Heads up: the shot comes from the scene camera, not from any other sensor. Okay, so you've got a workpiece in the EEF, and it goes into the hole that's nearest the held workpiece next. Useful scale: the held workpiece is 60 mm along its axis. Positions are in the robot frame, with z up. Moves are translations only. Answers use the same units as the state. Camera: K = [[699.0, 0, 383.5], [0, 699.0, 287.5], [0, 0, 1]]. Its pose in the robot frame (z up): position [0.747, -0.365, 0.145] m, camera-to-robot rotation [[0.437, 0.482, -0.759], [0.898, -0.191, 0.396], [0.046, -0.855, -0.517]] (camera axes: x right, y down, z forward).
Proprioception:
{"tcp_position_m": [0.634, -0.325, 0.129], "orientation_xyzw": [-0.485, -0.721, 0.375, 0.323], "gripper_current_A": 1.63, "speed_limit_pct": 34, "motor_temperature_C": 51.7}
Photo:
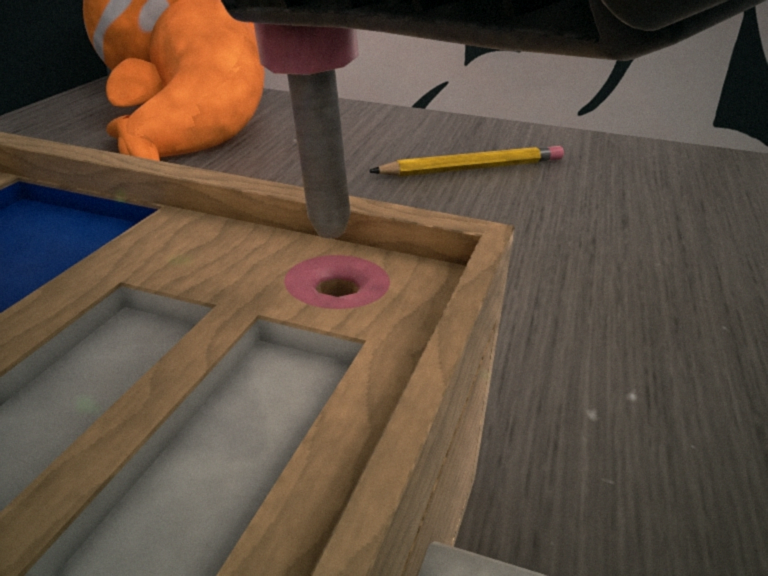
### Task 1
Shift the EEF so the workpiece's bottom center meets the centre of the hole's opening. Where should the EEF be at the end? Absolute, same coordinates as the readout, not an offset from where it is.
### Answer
[0.628, -0.321, 0.114]
